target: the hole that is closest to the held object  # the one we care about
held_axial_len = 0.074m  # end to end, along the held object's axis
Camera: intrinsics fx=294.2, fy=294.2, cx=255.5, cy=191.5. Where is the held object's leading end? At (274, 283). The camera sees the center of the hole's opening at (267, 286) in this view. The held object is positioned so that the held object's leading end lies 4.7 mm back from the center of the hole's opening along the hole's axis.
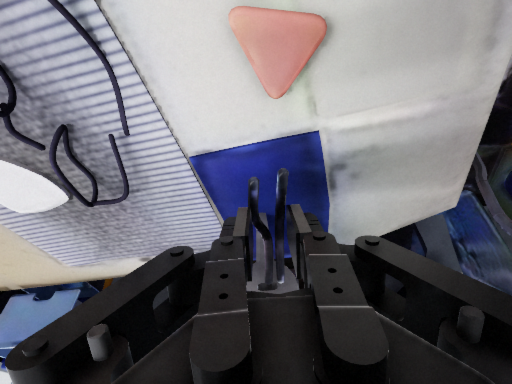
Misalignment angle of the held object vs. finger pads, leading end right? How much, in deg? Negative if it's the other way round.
-2

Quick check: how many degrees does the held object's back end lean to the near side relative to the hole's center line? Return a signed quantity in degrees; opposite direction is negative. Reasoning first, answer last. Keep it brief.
If it were straight, the held object would be seen about 26° from end-on
It's seen about 46° from end-on
Its back end leans 46 - 26 = 20° to the far side, so its leading end points to the near side
=> -20
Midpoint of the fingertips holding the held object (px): (270, 228)
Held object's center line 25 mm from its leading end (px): (274, 249)
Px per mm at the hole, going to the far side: 1.5
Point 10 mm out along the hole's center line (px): (267, 278)
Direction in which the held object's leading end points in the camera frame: [0.03, 0.90, 0.45]
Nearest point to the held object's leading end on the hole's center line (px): (267, 283)
